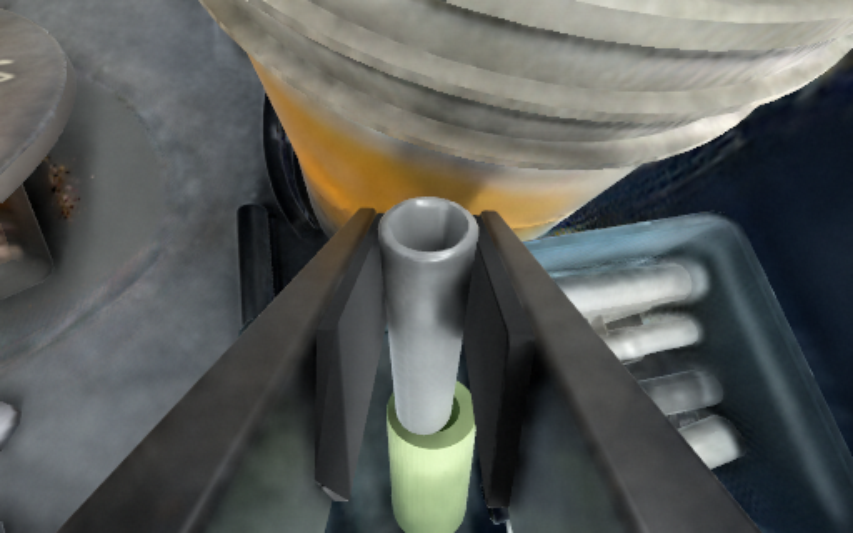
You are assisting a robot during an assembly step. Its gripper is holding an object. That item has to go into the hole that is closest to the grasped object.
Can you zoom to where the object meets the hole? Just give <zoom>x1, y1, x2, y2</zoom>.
<zoom>270, 223, 580, 533</zoom>
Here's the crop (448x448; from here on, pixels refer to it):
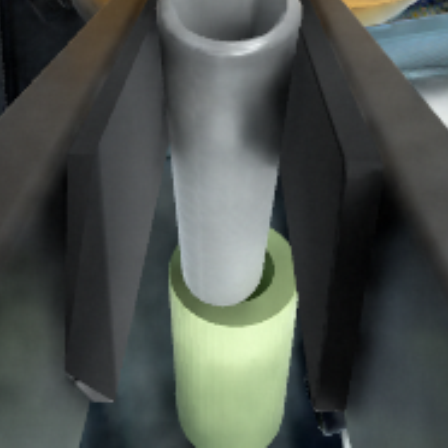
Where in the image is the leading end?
[222, 266]
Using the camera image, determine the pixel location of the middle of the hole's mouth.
[234, 266]
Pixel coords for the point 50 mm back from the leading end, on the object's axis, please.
[225, 141]
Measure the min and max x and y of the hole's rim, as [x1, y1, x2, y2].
[194, 235, 274, 302]
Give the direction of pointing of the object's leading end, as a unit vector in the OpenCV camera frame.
[-0.02, 0.69, 0.72]
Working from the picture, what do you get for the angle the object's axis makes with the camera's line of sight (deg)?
23.4 deg
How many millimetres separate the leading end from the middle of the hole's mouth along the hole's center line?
5.2 mm
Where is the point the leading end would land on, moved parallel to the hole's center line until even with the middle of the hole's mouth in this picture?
[222, 280]
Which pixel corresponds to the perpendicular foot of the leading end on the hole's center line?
[234, 252]
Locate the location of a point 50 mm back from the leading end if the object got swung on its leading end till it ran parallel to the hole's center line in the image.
[224, 91]
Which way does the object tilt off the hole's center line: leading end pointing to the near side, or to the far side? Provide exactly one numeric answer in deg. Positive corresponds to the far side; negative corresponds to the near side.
14.9
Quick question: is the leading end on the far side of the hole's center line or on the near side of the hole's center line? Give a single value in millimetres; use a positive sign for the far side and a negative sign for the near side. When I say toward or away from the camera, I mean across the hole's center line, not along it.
-4.0
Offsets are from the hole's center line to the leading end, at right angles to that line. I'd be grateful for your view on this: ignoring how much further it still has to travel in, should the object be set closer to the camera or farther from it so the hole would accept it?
farther
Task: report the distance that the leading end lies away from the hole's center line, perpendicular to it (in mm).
5.0 mm
